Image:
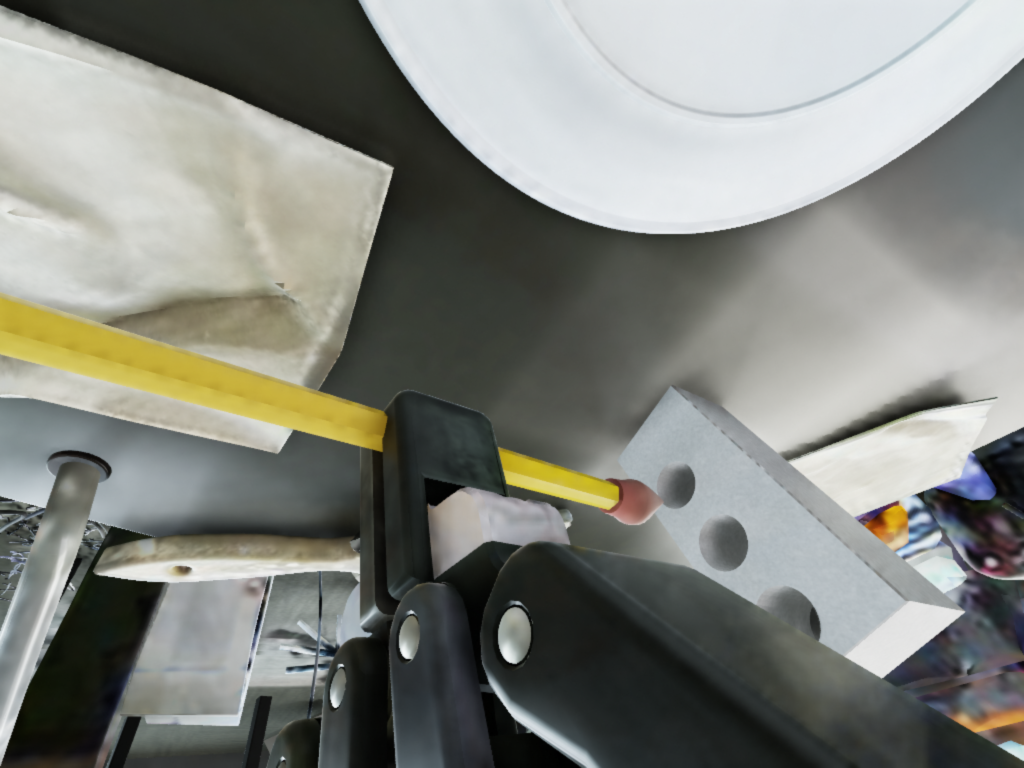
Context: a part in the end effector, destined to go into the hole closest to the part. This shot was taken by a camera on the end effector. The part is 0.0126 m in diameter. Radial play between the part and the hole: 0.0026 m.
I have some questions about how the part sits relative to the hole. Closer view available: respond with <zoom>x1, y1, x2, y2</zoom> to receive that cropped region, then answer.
<zoom>440, 330, 790, 680</zoom>
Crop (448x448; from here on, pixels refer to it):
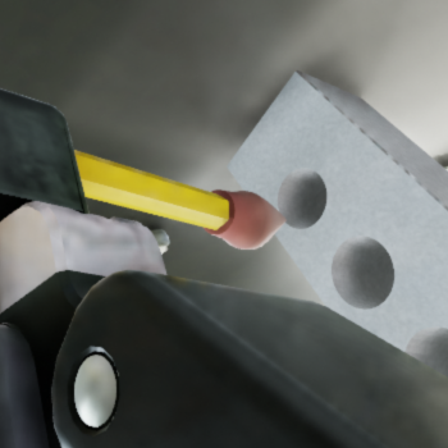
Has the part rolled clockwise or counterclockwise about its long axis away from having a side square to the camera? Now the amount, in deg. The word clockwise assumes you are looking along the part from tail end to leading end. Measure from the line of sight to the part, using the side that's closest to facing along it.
clockwise, 33 deg
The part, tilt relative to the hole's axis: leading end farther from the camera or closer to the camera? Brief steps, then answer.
If it were straight, the part would be seen about 43° from end-on
It's seen about 34° from end-on
Its tail end leans 43 - 34 = 9° closer to the camera, so its leading end points farther from the camera
So: farther
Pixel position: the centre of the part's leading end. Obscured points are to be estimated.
(274, 228)
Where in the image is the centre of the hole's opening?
(361, 271)
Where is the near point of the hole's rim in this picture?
(394, 280)
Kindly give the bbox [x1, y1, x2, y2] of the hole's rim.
[331, 235, 394, 309]
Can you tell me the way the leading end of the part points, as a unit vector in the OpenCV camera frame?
[0.76, 0.32, 0.57]
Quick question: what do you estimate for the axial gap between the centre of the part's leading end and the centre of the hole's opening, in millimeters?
32.8 mm
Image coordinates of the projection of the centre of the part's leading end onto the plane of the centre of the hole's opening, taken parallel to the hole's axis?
(364, 251)
